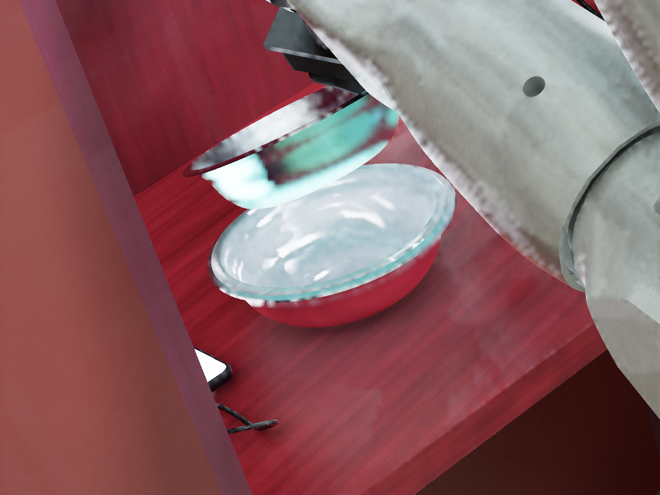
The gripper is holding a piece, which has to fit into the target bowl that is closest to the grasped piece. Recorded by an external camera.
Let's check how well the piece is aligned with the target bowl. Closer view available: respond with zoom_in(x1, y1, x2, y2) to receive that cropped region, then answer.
zoom_in(170, 70, 550, 450)
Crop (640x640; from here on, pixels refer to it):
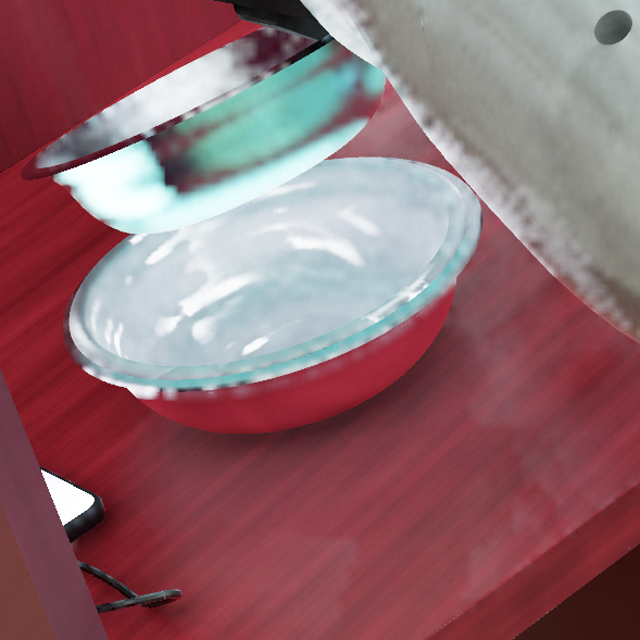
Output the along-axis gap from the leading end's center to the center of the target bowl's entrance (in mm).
38 mm
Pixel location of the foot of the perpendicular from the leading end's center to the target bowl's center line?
(239, 183)
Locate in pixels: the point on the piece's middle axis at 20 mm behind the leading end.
(236, 135)
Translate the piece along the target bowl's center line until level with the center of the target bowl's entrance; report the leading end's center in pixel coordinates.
(282, 254)
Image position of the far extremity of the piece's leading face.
(255, 159)
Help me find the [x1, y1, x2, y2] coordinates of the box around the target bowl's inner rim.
[84, 165, 447, 365]
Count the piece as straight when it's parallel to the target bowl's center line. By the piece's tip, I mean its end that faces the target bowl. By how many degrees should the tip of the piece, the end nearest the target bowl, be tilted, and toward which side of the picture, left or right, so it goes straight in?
8° to the left
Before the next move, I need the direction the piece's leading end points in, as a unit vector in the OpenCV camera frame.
[0.44, 0.87, 0.19]
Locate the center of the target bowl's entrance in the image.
(264, 260)
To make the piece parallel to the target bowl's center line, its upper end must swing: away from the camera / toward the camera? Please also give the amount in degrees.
toward, 16°
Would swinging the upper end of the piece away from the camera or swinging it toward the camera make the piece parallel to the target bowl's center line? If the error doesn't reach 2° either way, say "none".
toward
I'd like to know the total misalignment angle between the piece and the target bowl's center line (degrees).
18°
